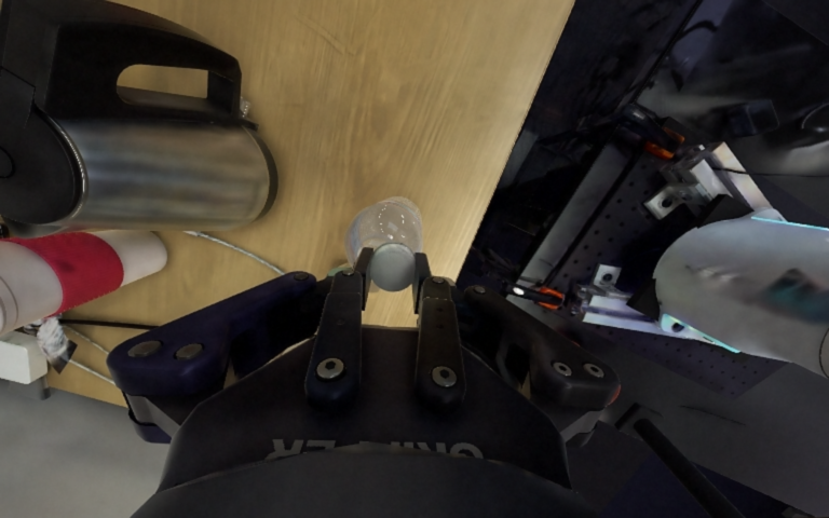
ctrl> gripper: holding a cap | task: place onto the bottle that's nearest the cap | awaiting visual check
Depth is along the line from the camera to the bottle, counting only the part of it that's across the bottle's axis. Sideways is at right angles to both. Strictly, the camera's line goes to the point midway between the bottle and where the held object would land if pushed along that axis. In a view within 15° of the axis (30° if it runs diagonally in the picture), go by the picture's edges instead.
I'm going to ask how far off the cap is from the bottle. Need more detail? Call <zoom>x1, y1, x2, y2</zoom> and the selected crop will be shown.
<zoom>330, 170, 470, 310</zoom>
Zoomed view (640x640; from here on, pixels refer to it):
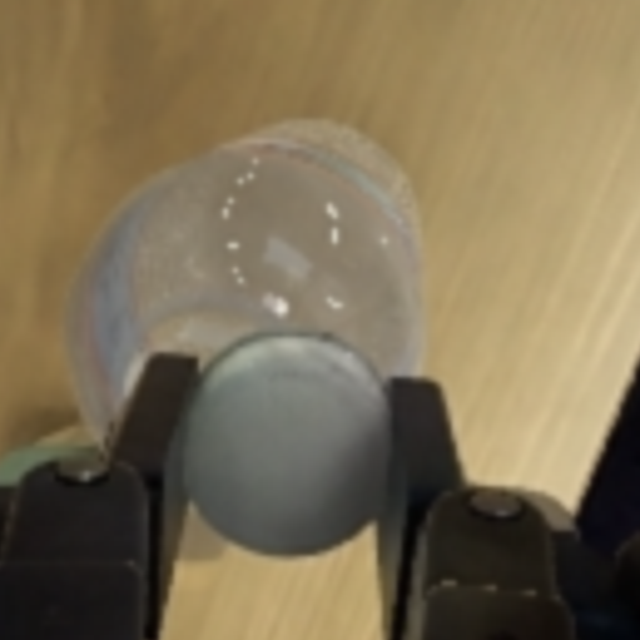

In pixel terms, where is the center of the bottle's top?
[200, 412]

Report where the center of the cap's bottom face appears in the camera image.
[290, 429]

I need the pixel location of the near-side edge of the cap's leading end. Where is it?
[335, 335]

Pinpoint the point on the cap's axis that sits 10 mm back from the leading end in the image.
[289, 455]

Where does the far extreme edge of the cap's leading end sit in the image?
[247, 519]

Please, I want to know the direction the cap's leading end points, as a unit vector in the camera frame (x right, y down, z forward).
[-0.07, -0.31, 0.95]

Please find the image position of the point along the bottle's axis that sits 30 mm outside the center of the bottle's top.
[155, 487]

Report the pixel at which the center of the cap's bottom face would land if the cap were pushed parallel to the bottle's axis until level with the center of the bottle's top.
[294, 416]

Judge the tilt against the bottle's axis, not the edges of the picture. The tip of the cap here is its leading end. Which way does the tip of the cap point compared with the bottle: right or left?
Left
